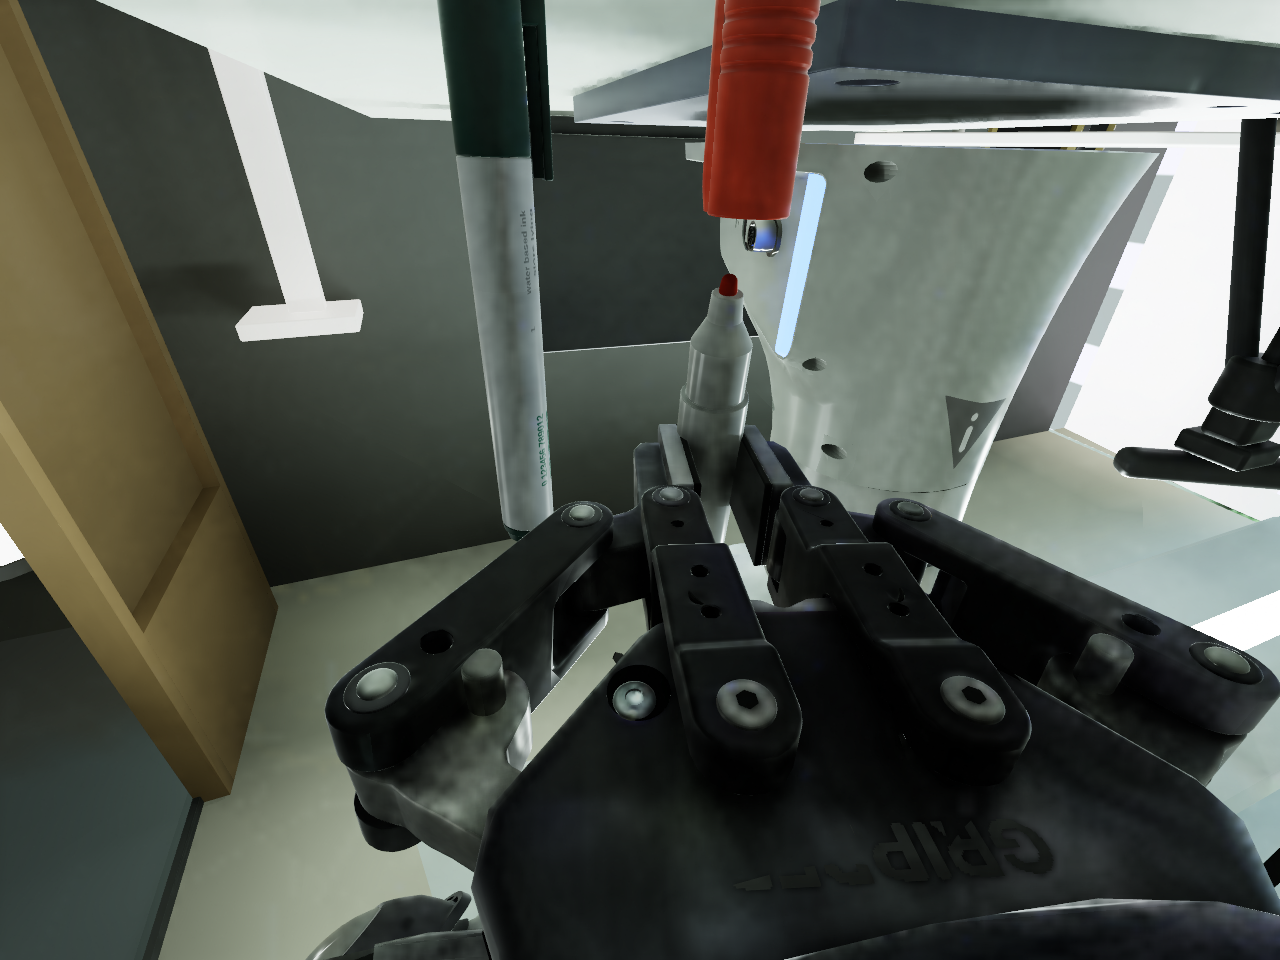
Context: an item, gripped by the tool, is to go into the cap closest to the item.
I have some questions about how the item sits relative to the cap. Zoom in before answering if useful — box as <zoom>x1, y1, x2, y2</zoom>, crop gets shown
<zoom>620, 160, 880, 420</zoom>
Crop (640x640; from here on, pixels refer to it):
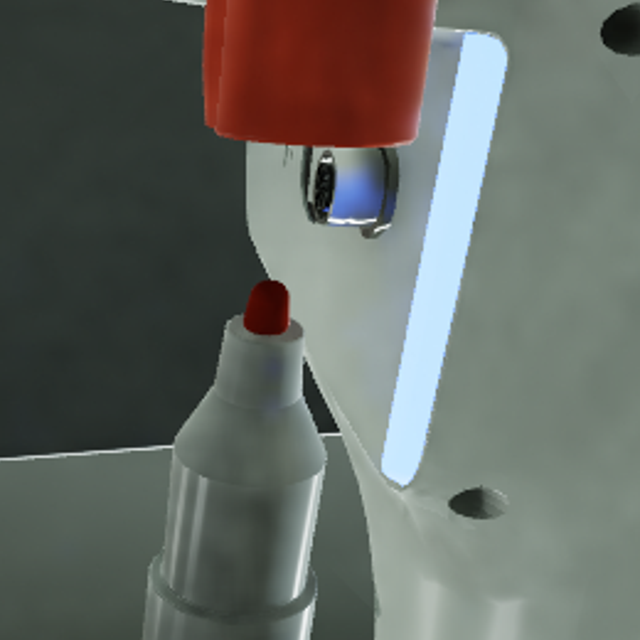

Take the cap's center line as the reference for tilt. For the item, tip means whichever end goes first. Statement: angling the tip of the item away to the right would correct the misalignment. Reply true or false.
false

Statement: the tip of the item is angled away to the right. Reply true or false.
true
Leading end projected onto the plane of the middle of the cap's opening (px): [284, 136]
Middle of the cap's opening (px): [313, 135]
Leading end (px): [271, 282]
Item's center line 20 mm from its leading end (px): [244, 487]
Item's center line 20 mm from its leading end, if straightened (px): [252, 503]

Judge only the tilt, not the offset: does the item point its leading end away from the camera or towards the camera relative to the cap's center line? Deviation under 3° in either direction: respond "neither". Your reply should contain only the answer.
Towards

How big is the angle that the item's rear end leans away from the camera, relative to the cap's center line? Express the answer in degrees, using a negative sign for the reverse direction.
10.6
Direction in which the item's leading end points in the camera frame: [0.02, -0.75, -0.66]
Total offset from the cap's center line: 3 mm
